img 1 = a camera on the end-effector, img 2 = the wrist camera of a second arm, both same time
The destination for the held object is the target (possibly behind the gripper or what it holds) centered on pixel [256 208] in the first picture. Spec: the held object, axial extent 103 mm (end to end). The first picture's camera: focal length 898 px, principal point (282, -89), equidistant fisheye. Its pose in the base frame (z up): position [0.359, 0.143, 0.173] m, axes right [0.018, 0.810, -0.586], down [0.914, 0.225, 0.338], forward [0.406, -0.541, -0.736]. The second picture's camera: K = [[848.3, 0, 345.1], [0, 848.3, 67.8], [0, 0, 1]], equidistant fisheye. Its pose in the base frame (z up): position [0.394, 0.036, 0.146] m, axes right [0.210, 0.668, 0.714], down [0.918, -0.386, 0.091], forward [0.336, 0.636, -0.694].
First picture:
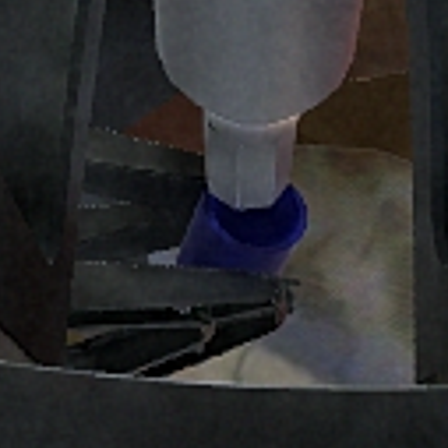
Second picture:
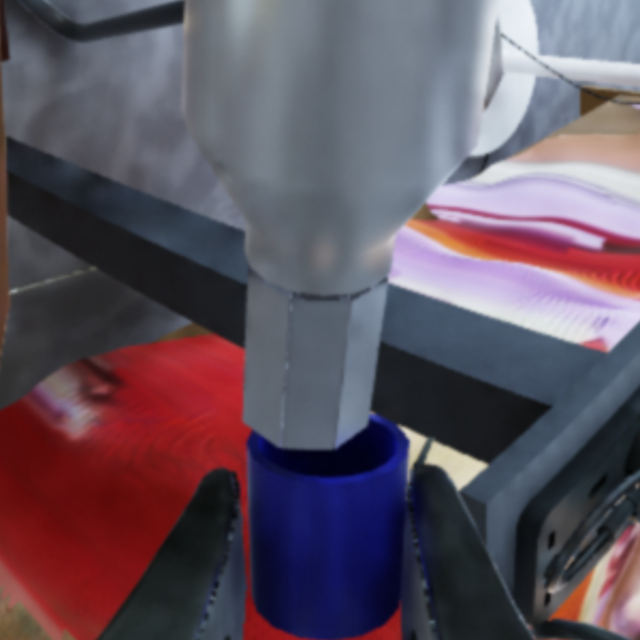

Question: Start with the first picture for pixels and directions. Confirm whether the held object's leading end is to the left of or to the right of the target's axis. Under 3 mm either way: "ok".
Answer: left
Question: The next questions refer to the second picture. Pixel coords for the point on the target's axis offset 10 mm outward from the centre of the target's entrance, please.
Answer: (329, 361)
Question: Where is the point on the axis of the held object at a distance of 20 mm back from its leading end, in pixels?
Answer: (318, 246)
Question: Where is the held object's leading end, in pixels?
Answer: (304, 407)
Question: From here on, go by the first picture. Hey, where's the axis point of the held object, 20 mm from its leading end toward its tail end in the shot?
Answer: (250, 98)
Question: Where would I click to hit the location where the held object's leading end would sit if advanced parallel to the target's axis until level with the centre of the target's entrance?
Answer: (237, 194)
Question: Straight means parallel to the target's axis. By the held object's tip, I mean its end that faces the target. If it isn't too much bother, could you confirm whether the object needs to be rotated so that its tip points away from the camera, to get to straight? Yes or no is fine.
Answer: No
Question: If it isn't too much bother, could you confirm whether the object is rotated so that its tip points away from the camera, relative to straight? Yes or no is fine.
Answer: Yes
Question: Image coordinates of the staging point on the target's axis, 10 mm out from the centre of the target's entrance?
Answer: (273, 172)
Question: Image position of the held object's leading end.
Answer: (246, 173)
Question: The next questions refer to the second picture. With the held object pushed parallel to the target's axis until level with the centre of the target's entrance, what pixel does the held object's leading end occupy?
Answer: (304, 454)
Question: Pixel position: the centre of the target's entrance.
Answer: (328, 442)
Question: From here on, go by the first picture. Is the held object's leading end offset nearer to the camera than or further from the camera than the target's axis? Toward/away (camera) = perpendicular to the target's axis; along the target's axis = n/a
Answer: further
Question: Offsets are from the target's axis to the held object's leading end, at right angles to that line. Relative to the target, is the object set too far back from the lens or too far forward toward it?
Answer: Too far back from the lens, 1.0 mm.
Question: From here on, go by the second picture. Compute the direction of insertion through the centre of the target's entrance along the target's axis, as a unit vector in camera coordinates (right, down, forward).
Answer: [-0.02, 1.00, 0.06]
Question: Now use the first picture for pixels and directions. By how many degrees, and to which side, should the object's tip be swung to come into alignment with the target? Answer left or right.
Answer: 12 degrees, left
